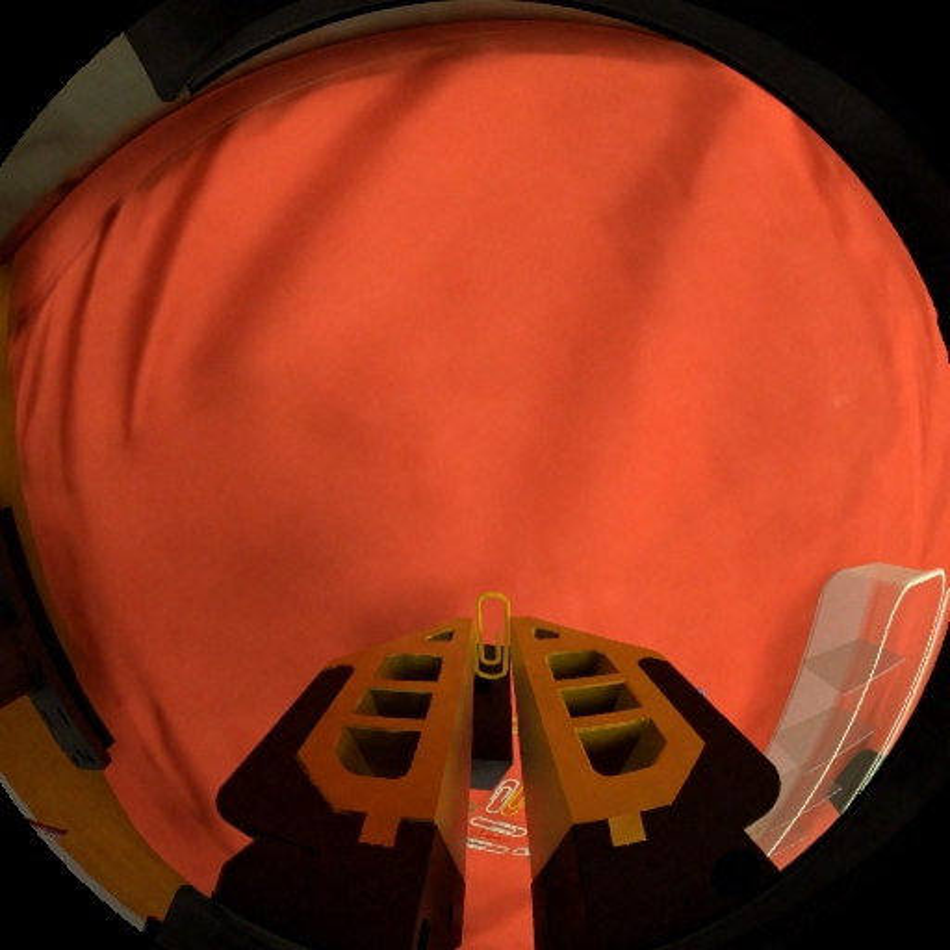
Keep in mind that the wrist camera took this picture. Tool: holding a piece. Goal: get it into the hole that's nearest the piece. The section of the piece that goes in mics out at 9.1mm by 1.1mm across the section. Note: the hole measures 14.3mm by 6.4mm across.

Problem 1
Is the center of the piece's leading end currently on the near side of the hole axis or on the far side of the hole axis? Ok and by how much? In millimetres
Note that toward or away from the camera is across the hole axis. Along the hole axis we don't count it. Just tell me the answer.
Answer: 2.2 mm to the far side
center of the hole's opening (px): (466, 684)
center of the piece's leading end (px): (491, 677)

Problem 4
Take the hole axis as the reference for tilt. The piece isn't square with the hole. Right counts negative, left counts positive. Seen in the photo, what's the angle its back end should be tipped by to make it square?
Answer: -12°

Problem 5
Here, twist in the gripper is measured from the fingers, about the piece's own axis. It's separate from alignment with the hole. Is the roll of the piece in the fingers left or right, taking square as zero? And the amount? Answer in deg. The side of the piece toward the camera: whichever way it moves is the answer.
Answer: 6° left
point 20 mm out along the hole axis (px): (478, 643)
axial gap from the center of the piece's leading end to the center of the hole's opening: 3.6 mm
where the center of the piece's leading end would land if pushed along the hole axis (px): (488, 684)
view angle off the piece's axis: 32°
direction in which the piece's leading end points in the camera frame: [0.05, 0.88, 0.47]
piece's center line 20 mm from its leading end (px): (489, 634)
